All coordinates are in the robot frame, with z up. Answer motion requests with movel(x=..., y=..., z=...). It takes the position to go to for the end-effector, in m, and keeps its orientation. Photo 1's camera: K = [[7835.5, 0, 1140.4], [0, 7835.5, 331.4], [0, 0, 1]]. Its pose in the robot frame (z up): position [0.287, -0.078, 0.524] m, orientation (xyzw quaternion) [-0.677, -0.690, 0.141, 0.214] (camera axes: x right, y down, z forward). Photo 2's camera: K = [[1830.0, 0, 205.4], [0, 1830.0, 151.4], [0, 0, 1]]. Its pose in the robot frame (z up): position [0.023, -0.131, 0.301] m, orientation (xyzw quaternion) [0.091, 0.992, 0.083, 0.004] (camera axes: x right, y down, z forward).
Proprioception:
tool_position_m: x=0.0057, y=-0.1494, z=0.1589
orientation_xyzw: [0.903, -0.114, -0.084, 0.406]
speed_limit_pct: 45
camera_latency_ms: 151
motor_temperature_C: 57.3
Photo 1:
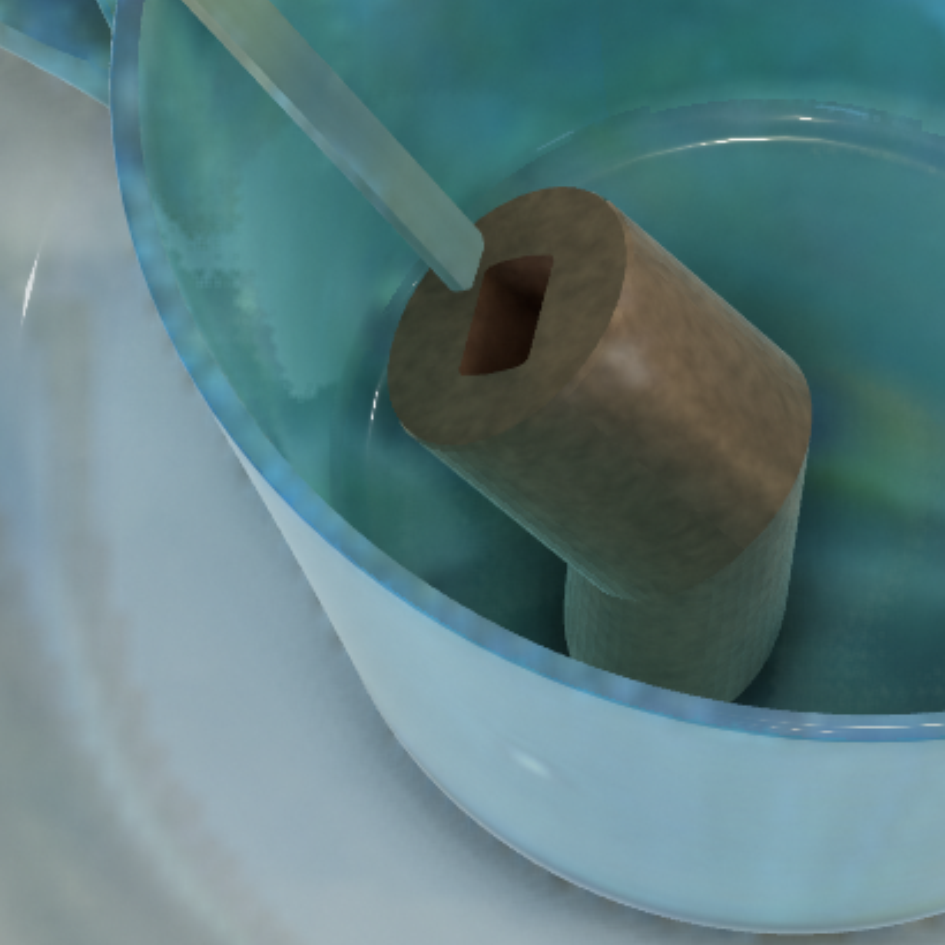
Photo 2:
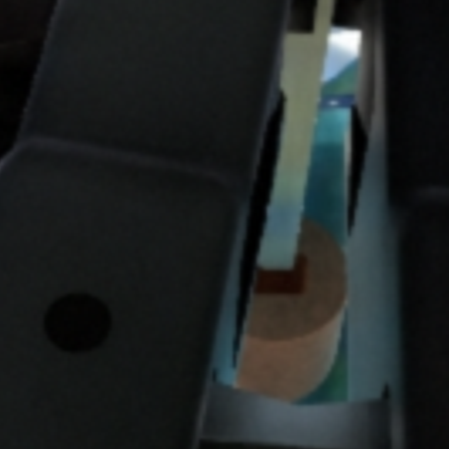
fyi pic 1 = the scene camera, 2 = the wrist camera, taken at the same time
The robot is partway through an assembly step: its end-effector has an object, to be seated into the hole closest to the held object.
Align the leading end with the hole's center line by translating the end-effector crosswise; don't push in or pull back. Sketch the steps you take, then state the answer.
Now at x=0.0057, y=-0.1494, z=0.1589
Move by x=-0.0005, y=-0.0014, z=-0.0013
x: 0.0057 - 0.0005 = 0.0052
y: -0.1494 - 0.0014 = -0.1508
z: 0.1589 - 0.0013 = 0.1576
=> movel(x=0.0052, y=-0.1508, z=0.1576)
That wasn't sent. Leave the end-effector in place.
movel(x=0.0057, y=-0.1494, z=0.1589)
